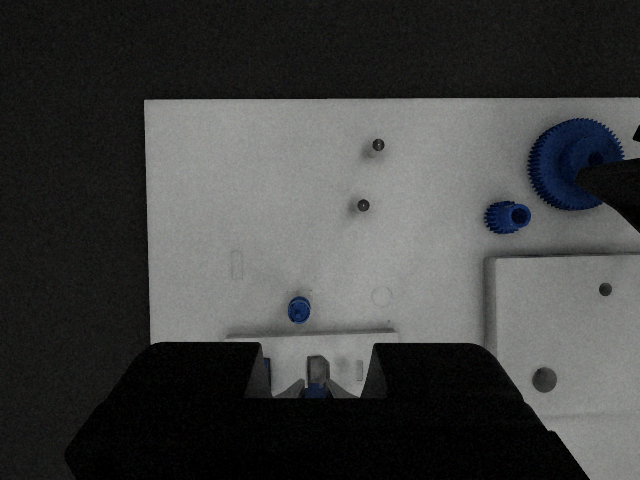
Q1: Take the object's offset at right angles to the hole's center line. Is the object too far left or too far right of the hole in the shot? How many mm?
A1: Left, 3 mm
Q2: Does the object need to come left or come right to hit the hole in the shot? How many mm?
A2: Right, 3 mm
